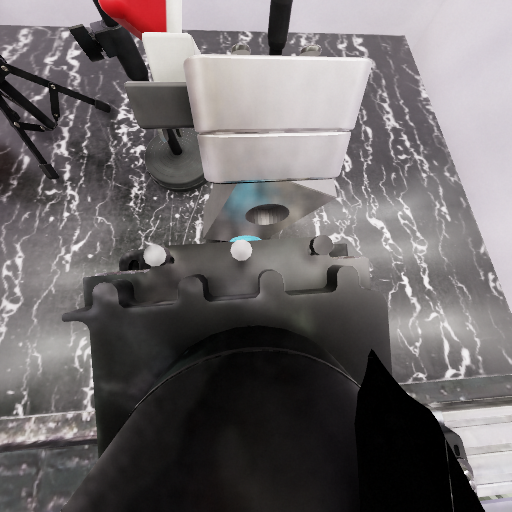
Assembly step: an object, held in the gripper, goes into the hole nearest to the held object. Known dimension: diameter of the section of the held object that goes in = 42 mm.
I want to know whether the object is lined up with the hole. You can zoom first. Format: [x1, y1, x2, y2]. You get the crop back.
[190, 130, 340, 280]
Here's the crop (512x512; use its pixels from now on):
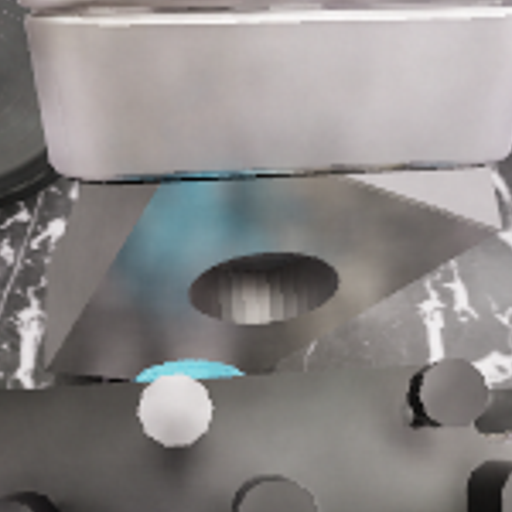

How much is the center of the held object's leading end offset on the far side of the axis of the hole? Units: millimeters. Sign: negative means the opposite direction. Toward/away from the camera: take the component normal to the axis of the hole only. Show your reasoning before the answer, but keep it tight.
Leading end at (189, 382), hole at (263, 292)
Gap along the axis ≈ 22.5 mm
Pushed straight in, it lands at (185, 313)
Its miss has a component of 15.5 px further from the camera
Scale that way ≈ 1.48 px/mm
Offset = 15.5 / 1.48 = 10.5 mm
=> 10.5

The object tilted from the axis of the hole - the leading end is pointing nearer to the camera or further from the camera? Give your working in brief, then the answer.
If it were straight, the object would be seen about 72° from end-on
It's seen about 65° from end-on
Its rear end leans 72 - 65 = 7° nearer to the camera, so its leading end points further from the camera
=> further

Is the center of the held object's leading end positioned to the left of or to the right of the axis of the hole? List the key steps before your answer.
Leading end at (189, 382), hole at (263, 292)
Gap along the axis ≈ 22.5 mm
Pushed straight in, it lands at (185, 313)
Its miss has a component of 78.6 px to the left
Scale that way ≈ 3.34 px/mm
Offset = 78.6 / 3.34 = 23.5 mm
=> left

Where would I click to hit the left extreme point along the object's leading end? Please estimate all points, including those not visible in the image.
(132, 387)

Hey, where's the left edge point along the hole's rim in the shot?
(188, 297)

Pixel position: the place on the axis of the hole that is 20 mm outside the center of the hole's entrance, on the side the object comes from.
(268, 357)

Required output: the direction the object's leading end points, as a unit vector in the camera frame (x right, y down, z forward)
[-0.07, -0.94, 0.35]

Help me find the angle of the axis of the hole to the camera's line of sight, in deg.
64°
